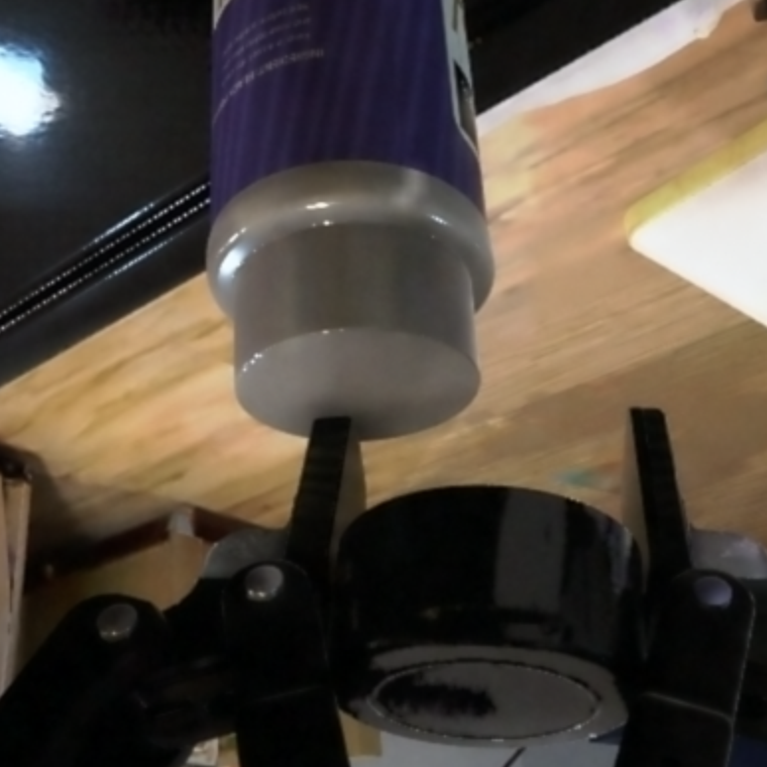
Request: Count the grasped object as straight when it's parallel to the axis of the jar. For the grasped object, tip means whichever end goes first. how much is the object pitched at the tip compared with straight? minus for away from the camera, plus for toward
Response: -10°

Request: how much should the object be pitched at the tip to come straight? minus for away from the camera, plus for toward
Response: +10°

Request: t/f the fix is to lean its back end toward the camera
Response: false

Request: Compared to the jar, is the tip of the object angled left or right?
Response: Right.

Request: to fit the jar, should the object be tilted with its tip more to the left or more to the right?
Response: left

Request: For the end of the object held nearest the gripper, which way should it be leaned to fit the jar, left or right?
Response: right

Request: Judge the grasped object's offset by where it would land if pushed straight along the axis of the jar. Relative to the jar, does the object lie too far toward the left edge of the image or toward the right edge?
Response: It lies too far toward the right edge.

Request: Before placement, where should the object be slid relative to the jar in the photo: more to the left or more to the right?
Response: It should be slid more to the left.

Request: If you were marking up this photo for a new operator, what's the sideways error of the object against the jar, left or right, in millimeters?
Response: Right, 18 mm
